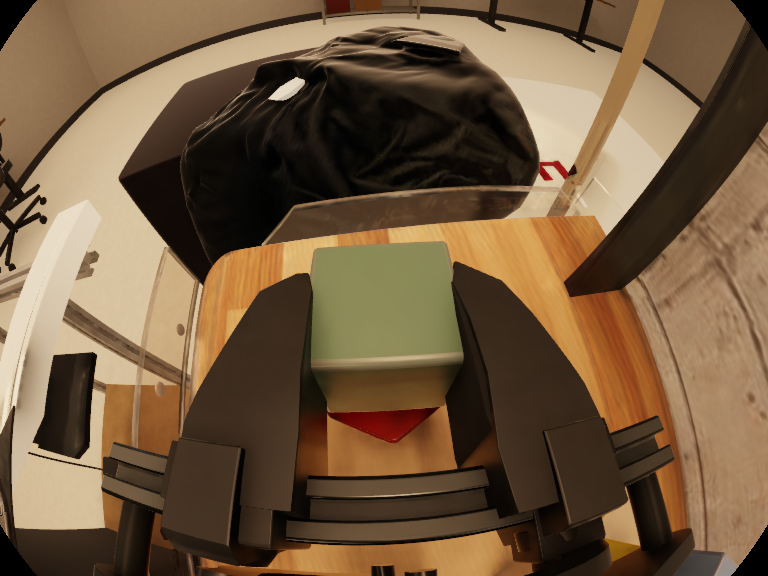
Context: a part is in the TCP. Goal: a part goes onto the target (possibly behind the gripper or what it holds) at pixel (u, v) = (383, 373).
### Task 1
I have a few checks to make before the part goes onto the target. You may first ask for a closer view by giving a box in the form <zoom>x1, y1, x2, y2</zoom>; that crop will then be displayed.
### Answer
<zoom>250, 200, 530, 480</zoom>
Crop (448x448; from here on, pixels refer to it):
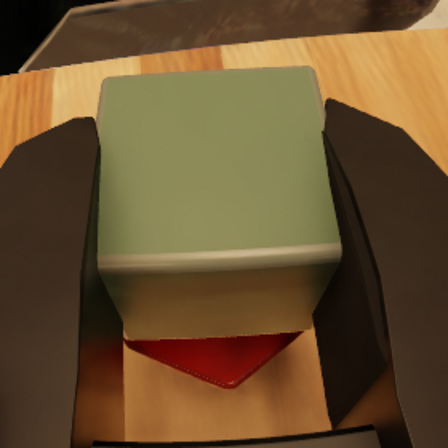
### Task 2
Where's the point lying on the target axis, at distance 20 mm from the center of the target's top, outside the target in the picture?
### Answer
(211, 244)
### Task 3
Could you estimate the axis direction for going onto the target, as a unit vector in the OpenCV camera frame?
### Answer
[0.02, 0.50, 0.86]
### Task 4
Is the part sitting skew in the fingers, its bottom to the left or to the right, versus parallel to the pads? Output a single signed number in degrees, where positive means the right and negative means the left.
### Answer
1.9
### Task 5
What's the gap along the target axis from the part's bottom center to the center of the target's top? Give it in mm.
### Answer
Can't tell exactly when looking along the axis: probably 8 to 19 mm. A look from the side would help.
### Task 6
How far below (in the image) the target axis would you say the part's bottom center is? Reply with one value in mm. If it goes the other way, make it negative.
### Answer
-0.4
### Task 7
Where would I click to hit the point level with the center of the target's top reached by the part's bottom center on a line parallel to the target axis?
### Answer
(216, 275)
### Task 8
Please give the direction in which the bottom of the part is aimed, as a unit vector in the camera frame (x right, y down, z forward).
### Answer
[0.03, 0.62, 0.78]
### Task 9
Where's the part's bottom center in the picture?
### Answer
(215, 254)
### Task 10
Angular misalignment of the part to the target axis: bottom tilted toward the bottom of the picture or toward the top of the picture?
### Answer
Down
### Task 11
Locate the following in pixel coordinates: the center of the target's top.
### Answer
(213, 277)
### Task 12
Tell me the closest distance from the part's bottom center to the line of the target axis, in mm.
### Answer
0.7 mm
